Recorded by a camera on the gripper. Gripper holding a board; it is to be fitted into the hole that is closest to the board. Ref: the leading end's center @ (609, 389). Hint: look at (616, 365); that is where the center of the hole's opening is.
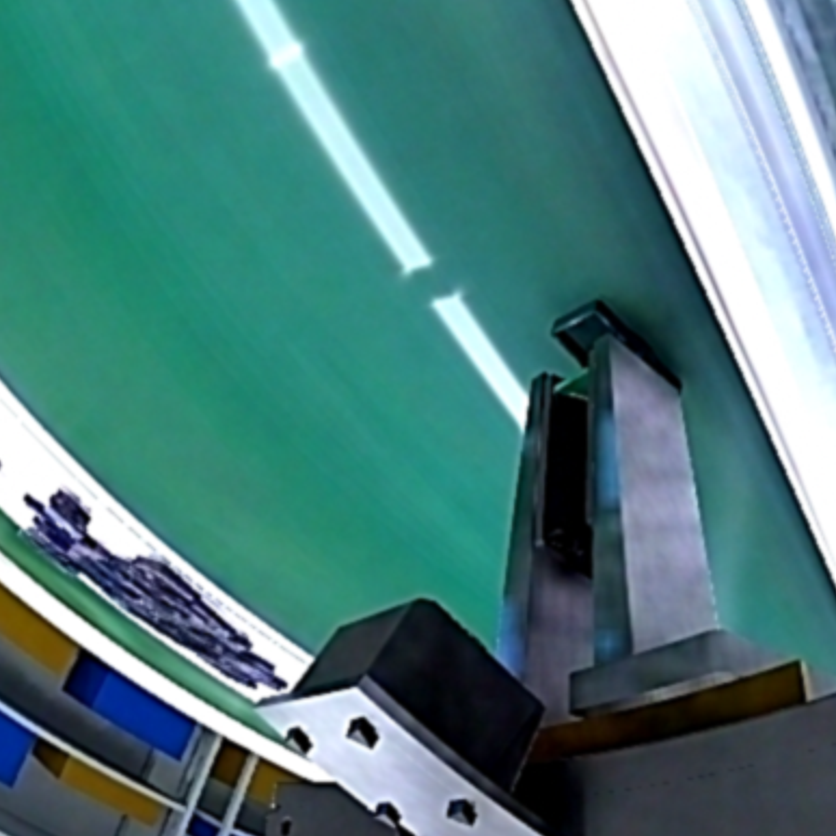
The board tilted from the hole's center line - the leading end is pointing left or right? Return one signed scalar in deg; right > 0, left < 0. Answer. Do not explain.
-28
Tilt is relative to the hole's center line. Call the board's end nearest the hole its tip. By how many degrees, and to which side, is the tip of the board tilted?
28° to the left
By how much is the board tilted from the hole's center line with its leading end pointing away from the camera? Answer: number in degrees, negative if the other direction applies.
-13
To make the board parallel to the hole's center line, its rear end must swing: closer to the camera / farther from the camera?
Closer
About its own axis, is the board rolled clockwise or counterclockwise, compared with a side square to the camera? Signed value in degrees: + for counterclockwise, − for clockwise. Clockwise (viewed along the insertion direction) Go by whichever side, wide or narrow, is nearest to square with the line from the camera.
+32
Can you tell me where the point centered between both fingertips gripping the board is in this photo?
(605, 388)
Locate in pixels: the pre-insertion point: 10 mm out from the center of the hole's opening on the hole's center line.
(607, 396)
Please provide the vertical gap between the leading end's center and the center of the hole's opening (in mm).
8.2
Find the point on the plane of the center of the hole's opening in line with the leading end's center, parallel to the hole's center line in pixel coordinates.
(616, 364)
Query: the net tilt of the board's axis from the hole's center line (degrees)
31
